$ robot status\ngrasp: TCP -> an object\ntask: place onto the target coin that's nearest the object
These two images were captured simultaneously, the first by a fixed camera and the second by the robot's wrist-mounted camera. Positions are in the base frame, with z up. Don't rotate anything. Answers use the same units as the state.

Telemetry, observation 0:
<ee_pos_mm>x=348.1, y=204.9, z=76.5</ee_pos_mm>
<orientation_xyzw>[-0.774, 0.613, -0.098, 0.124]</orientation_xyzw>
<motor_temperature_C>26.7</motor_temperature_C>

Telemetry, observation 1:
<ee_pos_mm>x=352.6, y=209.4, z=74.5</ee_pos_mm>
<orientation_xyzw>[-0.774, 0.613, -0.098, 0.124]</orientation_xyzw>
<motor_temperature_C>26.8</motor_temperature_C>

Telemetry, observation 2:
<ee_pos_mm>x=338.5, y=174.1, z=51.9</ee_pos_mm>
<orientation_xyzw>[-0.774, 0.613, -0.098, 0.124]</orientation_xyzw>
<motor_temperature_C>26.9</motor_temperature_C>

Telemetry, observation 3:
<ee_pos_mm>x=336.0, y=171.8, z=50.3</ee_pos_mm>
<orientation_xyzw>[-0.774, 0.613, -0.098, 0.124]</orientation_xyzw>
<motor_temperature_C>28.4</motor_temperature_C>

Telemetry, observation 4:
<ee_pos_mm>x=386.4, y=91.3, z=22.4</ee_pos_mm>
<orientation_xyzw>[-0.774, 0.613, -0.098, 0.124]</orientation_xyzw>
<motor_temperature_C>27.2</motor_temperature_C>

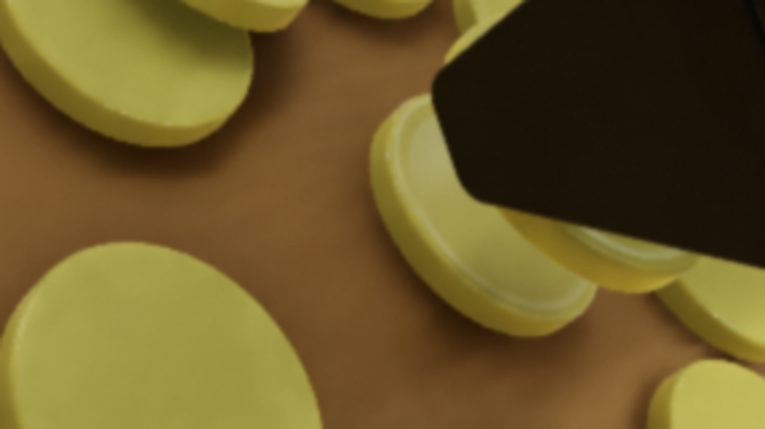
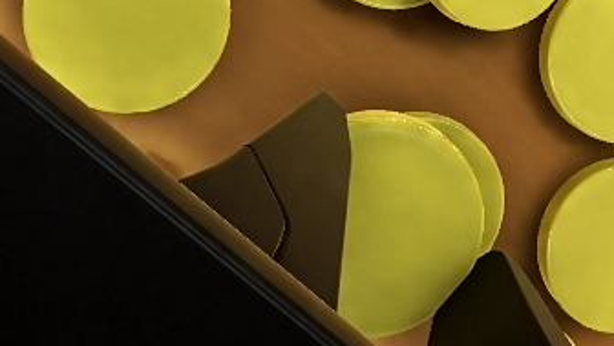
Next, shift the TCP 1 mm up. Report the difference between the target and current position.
x=0.0, y=0.0, z=1.0

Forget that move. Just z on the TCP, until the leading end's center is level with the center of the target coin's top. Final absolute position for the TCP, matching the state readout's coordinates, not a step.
x=386.4, y=91.3, z=5.9
